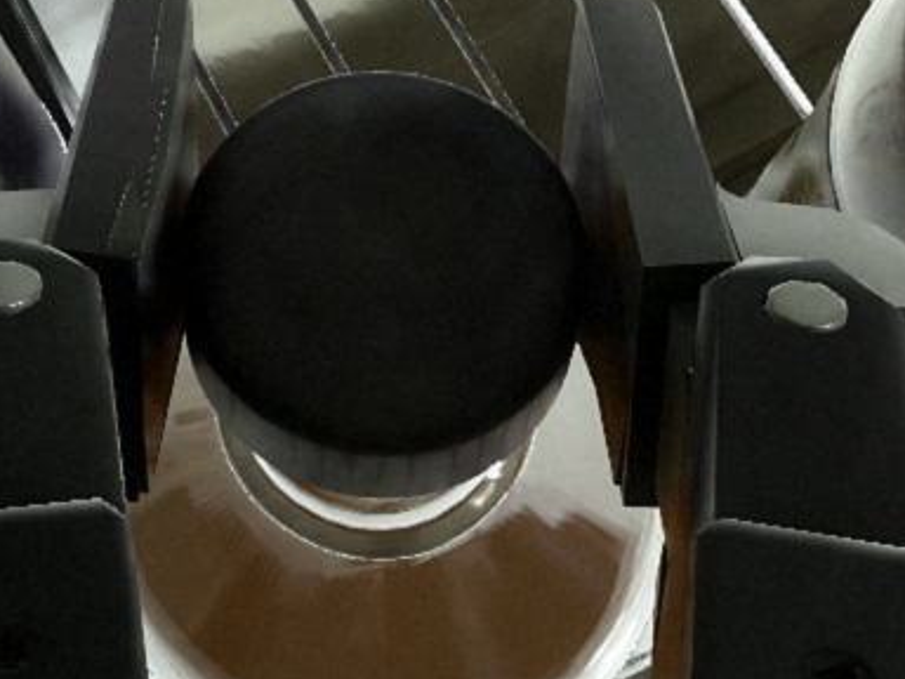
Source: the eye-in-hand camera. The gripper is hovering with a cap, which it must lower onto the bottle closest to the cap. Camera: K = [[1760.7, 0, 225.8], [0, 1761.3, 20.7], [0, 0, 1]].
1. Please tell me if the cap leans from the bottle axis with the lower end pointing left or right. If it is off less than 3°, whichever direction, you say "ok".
ok
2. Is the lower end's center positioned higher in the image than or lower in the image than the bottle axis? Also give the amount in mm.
higher, 2.1 mm
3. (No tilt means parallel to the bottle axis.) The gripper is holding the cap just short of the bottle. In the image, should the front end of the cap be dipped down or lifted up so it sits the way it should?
up
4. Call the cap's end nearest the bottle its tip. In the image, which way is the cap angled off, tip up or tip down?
Tip down
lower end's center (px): (378, 304)
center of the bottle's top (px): (375, 365)
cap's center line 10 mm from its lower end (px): (382, 254)
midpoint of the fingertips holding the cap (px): (377, 93)
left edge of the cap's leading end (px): (183, 305)
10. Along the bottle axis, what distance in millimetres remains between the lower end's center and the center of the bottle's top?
Hard to tell when looking along the axis: roughly 6 to 22 mm. A side view would help.
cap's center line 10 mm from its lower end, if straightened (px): (378, 273)
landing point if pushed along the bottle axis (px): (377, 340)
